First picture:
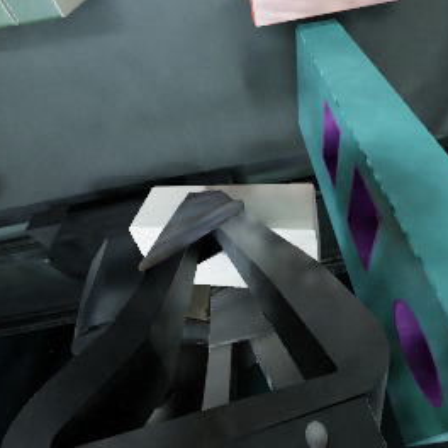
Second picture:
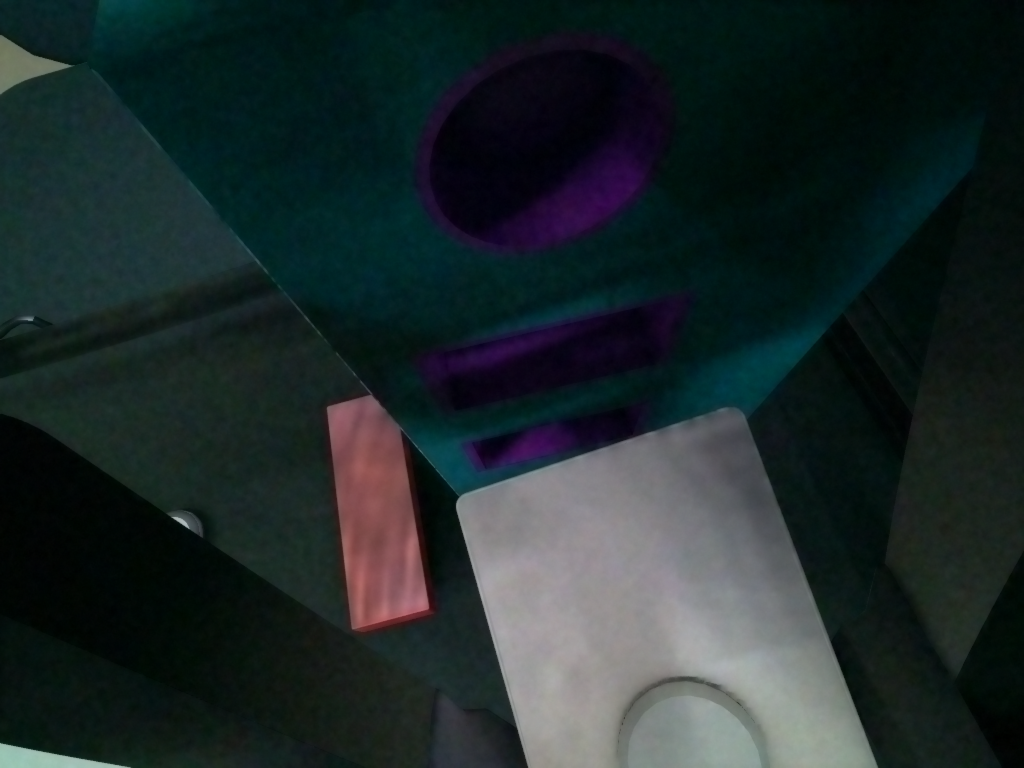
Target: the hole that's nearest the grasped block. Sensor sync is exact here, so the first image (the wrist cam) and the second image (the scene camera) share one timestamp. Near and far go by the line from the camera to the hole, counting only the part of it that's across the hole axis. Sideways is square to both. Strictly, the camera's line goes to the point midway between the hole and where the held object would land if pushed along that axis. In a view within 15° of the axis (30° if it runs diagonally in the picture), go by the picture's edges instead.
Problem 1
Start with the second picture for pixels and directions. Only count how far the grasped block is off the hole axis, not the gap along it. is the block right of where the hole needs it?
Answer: yes
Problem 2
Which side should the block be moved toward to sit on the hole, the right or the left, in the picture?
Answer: left
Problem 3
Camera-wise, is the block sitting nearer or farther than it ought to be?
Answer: nearer
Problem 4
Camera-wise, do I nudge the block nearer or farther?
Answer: farther
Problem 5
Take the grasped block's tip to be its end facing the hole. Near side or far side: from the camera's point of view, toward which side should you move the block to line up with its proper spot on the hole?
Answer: Far side
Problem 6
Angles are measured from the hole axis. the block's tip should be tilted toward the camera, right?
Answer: no
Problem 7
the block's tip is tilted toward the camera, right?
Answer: yes
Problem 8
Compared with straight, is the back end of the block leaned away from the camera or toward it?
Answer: Away from the camera
